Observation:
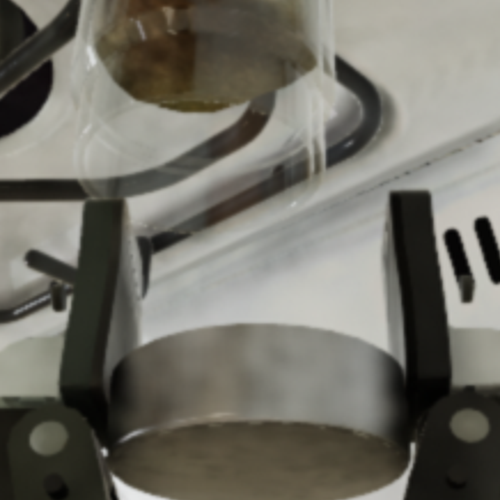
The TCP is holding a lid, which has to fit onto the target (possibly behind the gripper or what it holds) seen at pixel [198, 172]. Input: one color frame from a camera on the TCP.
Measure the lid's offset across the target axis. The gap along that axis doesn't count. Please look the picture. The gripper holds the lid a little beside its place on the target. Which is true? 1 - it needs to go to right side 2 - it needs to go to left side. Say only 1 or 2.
2
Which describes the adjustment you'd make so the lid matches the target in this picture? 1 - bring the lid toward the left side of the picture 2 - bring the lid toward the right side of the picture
1
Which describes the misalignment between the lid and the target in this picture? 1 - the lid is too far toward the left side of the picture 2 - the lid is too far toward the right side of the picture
2
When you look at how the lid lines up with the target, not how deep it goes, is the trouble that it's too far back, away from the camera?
Yes
